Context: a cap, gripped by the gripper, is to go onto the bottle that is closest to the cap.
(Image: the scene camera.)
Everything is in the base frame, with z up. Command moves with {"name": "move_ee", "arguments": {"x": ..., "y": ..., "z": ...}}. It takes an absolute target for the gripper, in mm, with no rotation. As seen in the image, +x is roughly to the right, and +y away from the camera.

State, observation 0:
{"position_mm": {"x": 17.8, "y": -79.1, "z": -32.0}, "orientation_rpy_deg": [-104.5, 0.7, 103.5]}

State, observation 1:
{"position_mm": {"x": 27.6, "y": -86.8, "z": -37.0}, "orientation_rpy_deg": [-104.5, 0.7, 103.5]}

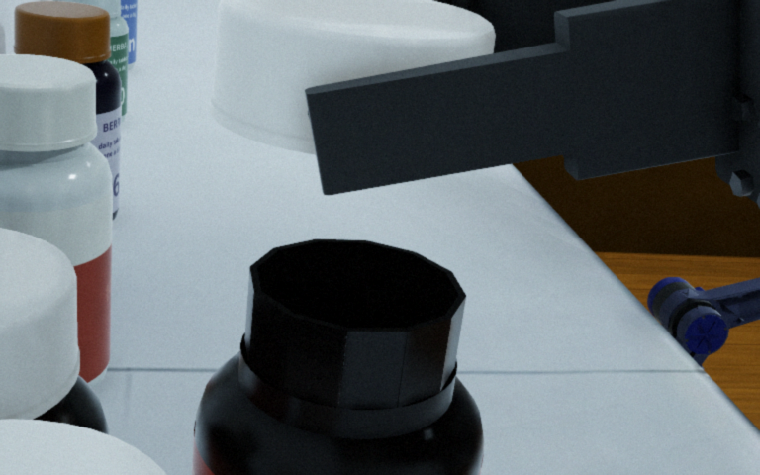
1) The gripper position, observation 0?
{"x": 17.8, "y": -79.1, "z": -32.0}
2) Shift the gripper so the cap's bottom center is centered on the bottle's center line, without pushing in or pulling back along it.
{"name": "move_ee", "arguments": {"x": 32.4, "y": -81.1, "z": -37.0}}
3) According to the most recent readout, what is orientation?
[-104.5, 0.7, 103.5]
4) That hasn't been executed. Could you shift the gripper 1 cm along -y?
{"name": "move_ee", "arguments": {"x": 27.6, "y": -96.8, "z": -37.0}}
